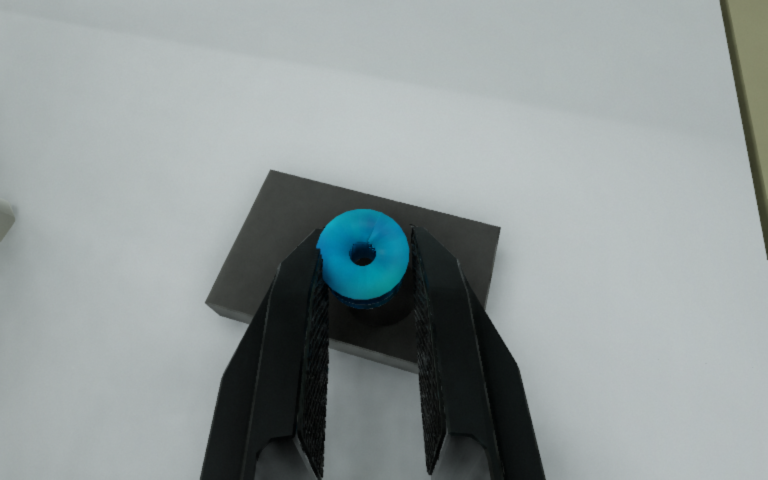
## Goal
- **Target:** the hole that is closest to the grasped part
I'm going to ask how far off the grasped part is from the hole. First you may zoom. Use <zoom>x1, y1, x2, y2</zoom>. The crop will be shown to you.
<zoom>270, 190, 440, 360</zoom>
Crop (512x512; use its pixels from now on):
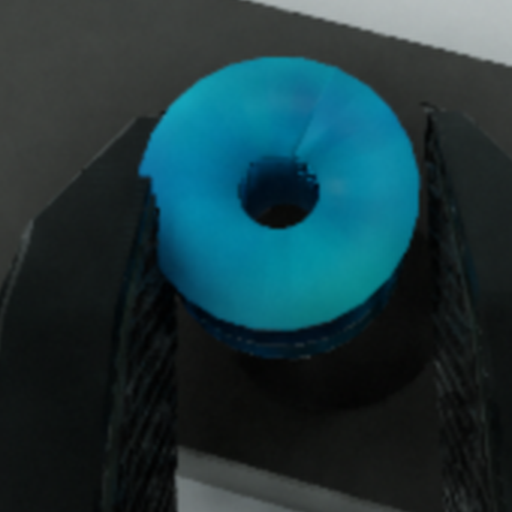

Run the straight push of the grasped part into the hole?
Not yet. Tilt the grasped part's back end 10 degrees away from the camera, pivoting on its leading end. Shift the grasped part 3.9 mm right and 1.6 mm towards the camera. Then slide it straight in.
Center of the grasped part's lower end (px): (285, 237)
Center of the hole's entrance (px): (332, 297)
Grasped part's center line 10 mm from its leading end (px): (281, 209)
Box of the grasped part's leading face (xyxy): [164, 123, 405, 358]
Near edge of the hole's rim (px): (337, 411)
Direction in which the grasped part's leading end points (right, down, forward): [-0.01, 0.28, 0.96]
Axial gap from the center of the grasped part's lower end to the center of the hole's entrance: 10.9 mm
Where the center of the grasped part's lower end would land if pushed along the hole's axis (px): (289, 282)
